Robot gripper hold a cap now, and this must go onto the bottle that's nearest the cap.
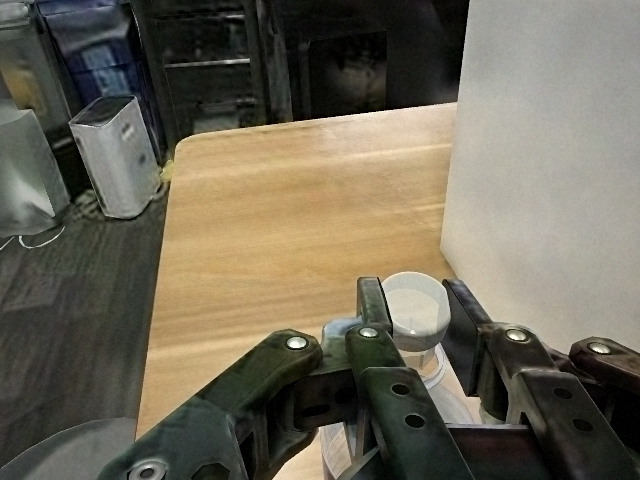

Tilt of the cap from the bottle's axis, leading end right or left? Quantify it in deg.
Left, 6°

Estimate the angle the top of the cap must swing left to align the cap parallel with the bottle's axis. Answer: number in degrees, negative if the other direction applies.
6

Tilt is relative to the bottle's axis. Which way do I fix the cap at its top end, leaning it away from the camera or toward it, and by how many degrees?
Away from the camera, 12°

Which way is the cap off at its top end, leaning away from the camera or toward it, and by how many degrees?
Toward the camera, 12°
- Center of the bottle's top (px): (406, 335)
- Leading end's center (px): (409, 318)
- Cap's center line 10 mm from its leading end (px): (414, 302)
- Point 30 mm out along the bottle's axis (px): (412, 269)
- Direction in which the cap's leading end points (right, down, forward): [-0.02, 0.66, 0.75]

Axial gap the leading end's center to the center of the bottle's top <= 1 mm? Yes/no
No
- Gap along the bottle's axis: 8.0 mm
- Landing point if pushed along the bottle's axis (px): (408, 334)
